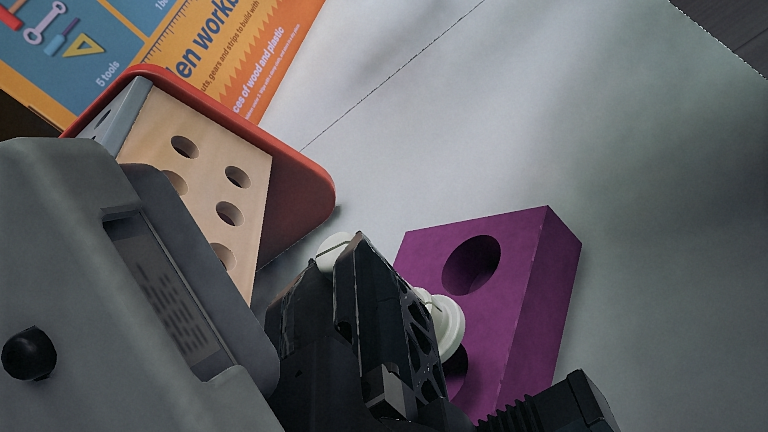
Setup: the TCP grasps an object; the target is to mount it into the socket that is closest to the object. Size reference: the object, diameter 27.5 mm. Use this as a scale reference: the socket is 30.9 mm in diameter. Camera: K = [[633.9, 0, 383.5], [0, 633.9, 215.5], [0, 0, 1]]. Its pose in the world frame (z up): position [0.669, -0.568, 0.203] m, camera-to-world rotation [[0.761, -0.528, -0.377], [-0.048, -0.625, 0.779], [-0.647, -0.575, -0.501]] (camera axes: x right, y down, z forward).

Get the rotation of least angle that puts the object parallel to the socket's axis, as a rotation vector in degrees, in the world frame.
[-4, -4, 0]
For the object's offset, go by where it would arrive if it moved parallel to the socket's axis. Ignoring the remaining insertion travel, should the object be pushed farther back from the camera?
Yes.
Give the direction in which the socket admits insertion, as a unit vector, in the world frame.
[0.00, 0.00, -1.00]
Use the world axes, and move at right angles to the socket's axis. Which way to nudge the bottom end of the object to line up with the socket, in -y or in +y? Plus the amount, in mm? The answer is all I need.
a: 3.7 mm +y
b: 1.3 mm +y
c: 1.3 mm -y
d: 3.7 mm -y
a
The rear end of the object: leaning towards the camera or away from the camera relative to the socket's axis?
towards
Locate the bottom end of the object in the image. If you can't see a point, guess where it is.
[434, 335]
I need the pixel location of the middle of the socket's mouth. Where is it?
[435, 373]
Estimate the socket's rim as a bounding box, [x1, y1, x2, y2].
[404, 338, 467, 411]
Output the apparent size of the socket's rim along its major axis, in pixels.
80
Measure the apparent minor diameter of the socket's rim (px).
54
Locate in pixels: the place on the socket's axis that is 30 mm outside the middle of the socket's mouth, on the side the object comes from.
[386, 337]
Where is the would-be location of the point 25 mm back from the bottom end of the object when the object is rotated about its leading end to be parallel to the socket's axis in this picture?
[389, 299]
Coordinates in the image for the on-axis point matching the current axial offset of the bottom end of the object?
[399, 347]
